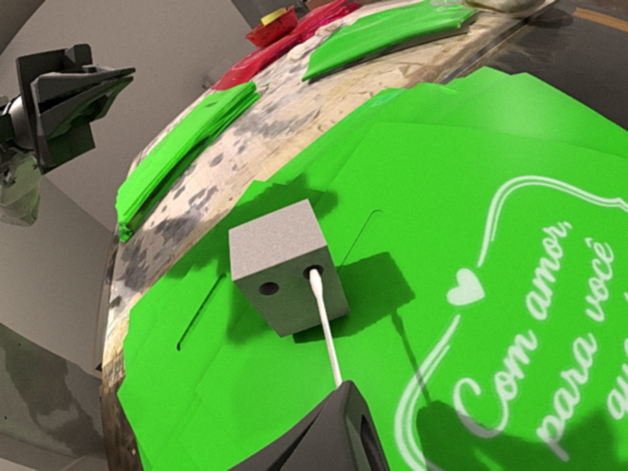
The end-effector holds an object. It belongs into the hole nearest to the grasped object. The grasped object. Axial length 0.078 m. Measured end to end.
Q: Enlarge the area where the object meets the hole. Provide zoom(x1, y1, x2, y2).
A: zoom(270, 240, 370, 340)
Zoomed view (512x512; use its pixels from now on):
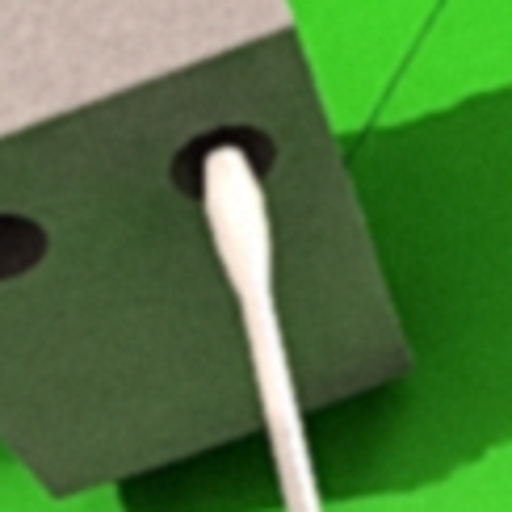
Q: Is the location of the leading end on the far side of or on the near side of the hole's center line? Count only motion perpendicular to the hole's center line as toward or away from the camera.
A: near side
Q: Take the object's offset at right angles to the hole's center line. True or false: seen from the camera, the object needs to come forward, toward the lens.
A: False
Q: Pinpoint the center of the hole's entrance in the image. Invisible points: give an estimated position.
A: [223, 163]
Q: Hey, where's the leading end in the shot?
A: [222, 150]
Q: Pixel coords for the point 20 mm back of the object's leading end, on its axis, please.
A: [264, 337]
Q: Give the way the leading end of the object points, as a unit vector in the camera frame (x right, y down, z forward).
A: [-0.17, -0.69, 0.71]
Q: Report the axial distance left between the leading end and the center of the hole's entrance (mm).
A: 2 mm
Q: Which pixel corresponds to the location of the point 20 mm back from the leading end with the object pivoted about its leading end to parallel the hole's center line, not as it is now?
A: [284, 328]
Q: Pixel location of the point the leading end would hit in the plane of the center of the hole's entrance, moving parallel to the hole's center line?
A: [217, 136]
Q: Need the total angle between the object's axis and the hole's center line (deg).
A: 5°
